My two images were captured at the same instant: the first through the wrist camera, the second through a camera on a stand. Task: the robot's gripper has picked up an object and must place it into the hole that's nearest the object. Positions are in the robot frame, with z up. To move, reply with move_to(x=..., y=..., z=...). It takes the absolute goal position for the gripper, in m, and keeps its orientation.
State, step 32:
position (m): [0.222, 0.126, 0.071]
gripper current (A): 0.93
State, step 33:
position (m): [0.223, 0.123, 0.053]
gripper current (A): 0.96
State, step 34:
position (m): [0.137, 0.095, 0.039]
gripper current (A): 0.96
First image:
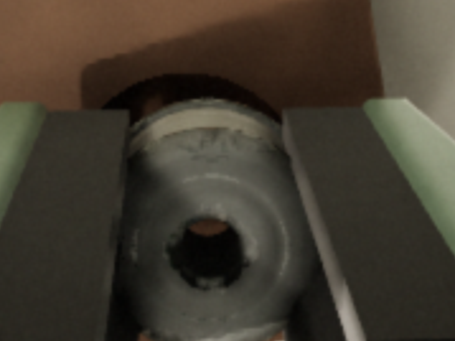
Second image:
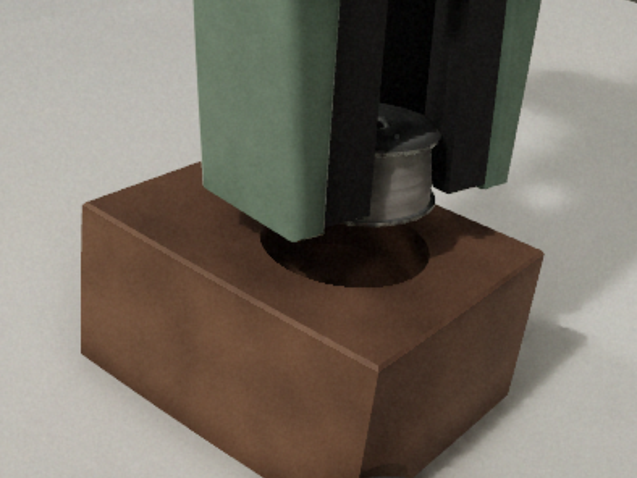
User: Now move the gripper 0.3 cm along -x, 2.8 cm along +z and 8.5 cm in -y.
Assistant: move_to(x=0.134, y=0.010, z=0.067)
